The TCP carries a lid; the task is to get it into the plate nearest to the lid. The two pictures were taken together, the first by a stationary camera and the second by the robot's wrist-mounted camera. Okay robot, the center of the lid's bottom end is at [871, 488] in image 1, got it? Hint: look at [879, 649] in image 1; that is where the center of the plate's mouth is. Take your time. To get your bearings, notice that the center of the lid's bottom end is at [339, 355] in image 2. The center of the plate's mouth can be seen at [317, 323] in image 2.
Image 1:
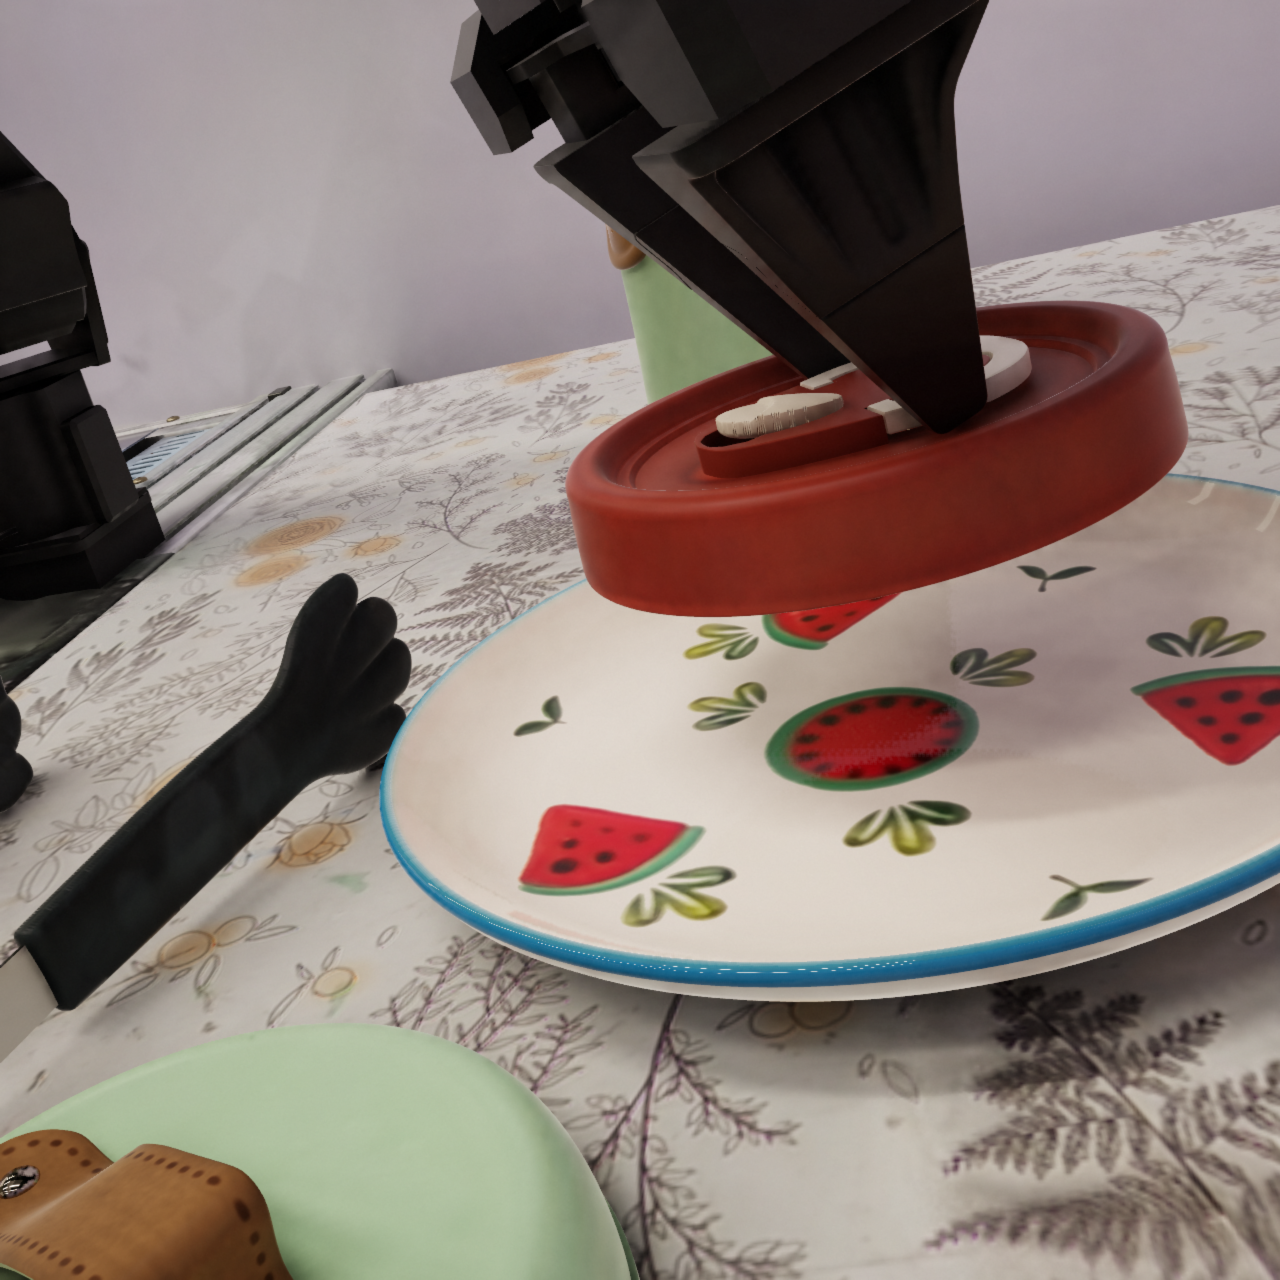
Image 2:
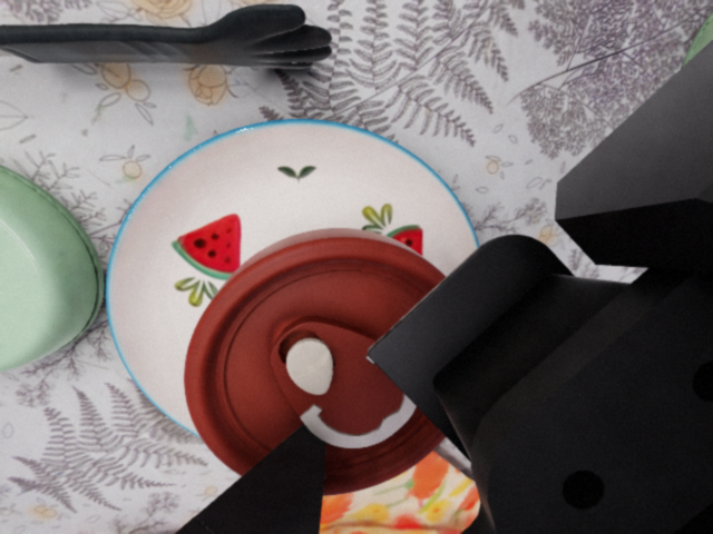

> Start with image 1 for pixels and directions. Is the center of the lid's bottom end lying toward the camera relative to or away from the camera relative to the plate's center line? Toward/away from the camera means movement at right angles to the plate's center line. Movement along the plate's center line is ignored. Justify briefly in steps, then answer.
Image 1: leading end at [871, 488], plate at [879, 649]
Image 2: leading end at [339, 355], plate at [317, 323]
Let g be the gap along the axis, d the offset away from image 1's camera, and s the offset to the right in image 1
s ≈ 4.2 mm
In image 1 it looks 31.3 mm out along the axis: 0.91 g + 0.41 d = 31.3
In image 2 it looks 9.4 mm across the axis (right is positive): 0.92 d + 0.39 s = 9.4
Solving: g = 30.6 mm, d = 8.4 mm
Answer: away
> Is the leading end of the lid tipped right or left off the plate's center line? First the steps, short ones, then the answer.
Leading end at [871, 488]
20 mm back along its center line: [848, 391]
If it were straight, that would be at [854, 390]
The difference has a component of 5.4 px left
At about 5.3 px/mm, that's 5.4 / 5.3 = 1.0 mm
Its rear end leans asin(1.0 / 20) = 3° that way, so its leading end points right
Answer: right
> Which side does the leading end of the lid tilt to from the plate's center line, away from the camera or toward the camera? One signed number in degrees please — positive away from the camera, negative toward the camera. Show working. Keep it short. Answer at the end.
If it were straight, the lid would be seen about 72° from end-on
It's seen about 73° from end-on
Its rear end leans 73 - 72 = 1° away from the camera, so its leading end points toward the camera
Answer: -1
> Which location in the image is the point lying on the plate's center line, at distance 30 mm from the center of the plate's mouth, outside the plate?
[853, 509]
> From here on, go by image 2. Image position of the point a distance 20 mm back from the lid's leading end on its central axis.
[344, 385]
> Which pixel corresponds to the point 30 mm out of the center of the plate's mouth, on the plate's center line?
[318, 356]
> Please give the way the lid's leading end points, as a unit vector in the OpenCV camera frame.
[-0.16, -0.25, 0.96]
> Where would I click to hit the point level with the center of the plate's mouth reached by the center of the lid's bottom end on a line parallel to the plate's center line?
[334, 322]
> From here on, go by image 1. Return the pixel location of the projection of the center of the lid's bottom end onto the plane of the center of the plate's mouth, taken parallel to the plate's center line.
[896, 629]
